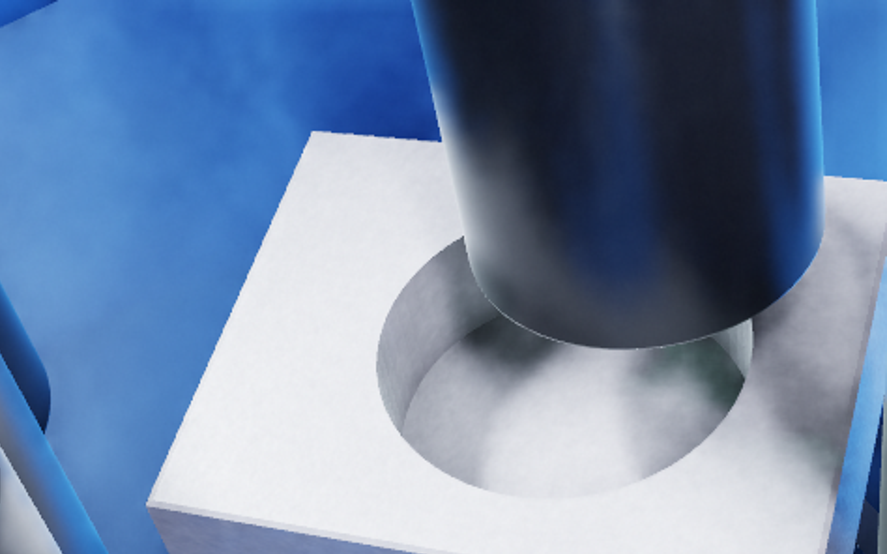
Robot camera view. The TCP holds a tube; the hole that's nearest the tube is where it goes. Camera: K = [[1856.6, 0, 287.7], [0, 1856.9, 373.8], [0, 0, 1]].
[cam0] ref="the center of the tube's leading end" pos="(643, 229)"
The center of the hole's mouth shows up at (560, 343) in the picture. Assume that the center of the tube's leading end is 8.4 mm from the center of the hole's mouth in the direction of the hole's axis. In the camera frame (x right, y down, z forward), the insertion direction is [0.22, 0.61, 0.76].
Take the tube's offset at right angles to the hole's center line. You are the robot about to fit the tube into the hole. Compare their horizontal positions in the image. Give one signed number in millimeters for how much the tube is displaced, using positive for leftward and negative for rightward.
-14.3 mm
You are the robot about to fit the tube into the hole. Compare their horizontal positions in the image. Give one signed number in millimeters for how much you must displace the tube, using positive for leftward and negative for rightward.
+14.3 mm
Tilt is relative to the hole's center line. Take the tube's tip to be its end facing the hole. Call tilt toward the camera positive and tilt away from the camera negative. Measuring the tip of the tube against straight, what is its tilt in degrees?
+7°
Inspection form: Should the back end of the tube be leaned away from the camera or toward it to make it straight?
The back end should be leaned 7° toward the camera.
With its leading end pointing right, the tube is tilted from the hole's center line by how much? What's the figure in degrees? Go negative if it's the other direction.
1
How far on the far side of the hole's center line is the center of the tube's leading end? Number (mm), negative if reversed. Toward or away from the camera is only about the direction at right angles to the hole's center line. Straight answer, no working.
12.5
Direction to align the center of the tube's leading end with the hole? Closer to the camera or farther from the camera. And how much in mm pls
12.5 mm closer
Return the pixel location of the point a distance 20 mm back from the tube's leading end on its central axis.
(628, 122)
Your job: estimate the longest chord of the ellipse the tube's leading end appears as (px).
358
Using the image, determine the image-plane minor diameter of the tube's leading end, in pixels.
229
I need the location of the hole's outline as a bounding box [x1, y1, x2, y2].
[376, 206, 751, 497]
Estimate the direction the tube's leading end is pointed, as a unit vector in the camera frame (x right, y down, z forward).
[0.23, 0.70, 0.68]
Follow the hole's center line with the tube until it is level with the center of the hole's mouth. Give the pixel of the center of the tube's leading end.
(647, 267)
